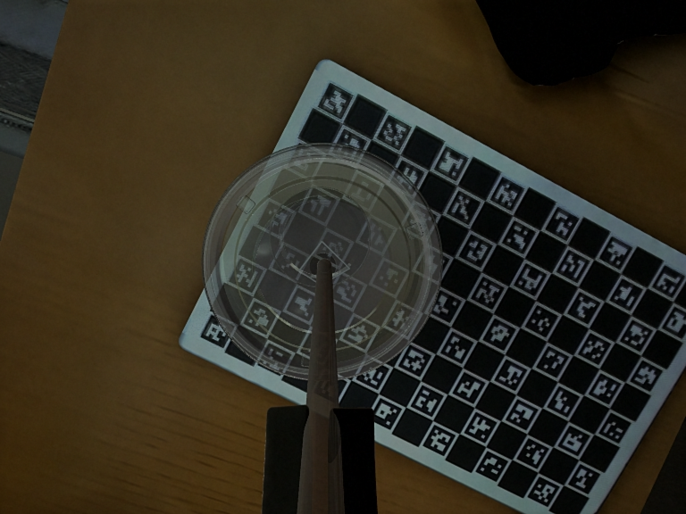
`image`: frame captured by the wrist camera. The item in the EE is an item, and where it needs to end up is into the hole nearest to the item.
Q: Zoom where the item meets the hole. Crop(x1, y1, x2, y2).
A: crop(290, 210, 390, 310)
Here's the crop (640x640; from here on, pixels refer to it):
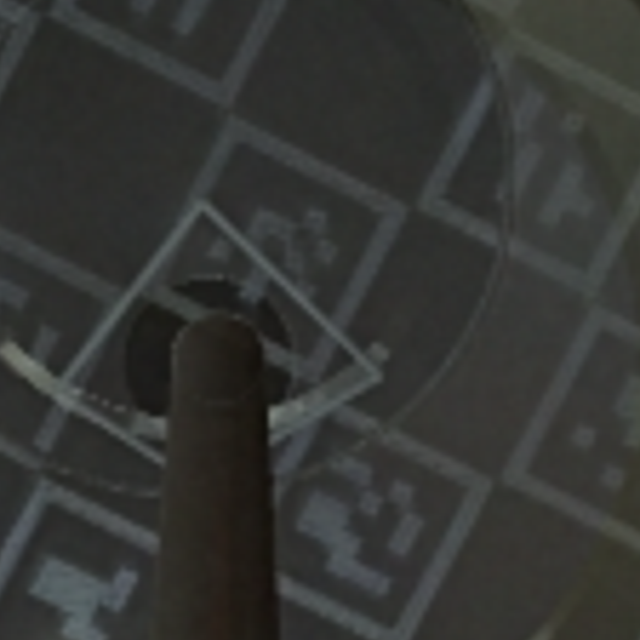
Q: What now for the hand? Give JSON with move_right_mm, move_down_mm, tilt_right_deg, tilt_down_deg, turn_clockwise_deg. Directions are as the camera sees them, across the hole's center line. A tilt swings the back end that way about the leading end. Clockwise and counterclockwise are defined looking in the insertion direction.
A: {"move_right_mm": 0.3, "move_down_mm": 0.4, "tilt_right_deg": 0, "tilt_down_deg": -1, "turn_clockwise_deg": 0}
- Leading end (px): (219, 358)
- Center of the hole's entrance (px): (224, 347)
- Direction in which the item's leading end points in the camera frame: [-0.03, -0.17, 0.99]
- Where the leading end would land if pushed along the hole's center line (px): (220, 340)
